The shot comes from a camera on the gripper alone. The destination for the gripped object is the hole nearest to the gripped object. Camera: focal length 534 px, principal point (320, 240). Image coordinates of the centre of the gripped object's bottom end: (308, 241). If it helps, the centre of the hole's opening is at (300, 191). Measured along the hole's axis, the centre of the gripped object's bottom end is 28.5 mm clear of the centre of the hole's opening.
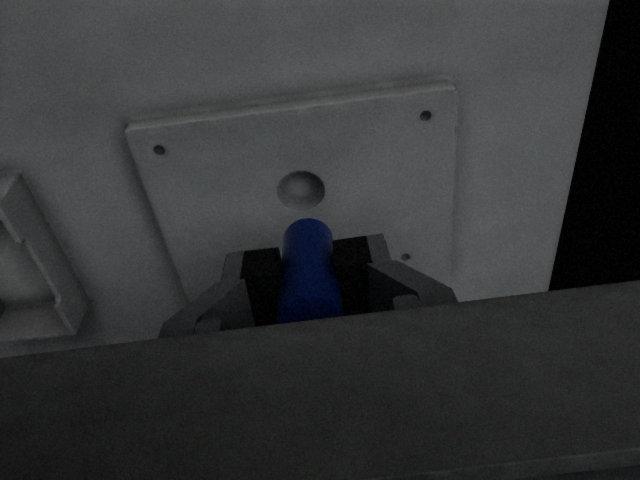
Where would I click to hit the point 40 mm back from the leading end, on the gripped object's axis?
(310, 305)
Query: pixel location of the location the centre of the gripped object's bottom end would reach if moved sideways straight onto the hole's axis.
(302, 240)
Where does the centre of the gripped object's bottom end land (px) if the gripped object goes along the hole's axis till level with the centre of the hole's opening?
(305, 192)
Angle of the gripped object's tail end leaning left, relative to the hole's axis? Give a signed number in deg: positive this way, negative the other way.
1
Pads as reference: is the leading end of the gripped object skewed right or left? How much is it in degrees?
0 deg
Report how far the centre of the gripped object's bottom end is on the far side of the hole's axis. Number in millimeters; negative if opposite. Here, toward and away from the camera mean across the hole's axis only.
0.3
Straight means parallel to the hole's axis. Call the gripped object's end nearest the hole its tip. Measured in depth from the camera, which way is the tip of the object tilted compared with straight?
Away from the camera
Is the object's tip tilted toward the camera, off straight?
No.
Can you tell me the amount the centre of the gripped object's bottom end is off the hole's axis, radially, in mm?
1.7 mm
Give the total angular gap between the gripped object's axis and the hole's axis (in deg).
15 deg
